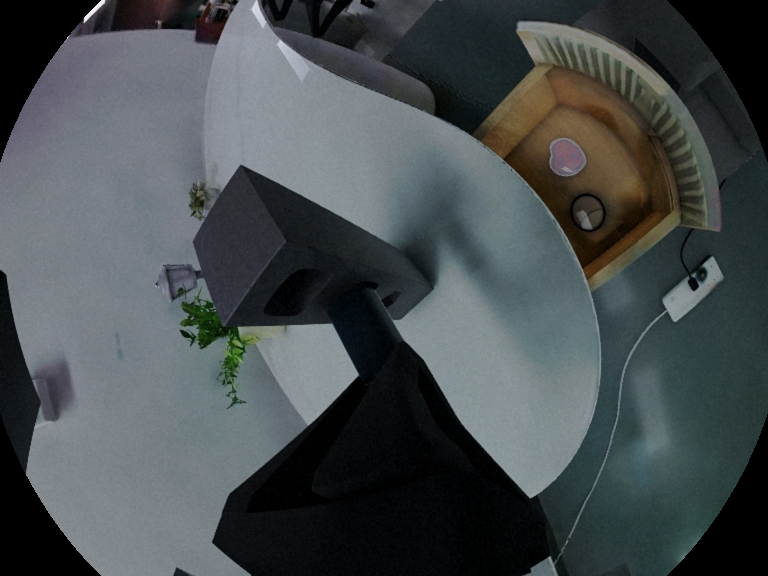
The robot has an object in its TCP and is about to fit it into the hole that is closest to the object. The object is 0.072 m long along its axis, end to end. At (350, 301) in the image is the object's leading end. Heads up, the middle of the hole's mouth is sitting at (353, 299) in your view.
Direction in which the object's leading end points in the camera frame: [-0.48, -0.81, 0.33]
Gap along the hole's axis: 3 mm
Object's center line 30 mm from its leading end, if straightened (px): (390, 354)
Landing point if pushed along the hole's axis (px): (346, 295)

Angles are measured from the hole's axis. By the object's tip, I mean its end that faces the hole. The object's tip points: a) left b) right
b

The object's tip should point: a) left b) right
a

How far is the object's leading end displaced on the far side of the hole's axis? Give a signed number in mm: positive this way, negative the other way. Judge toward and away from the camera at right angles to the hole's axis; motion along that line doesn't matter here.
-9

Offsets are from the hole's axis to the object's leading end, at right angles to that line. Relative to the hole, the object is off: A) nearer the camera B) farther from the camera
A
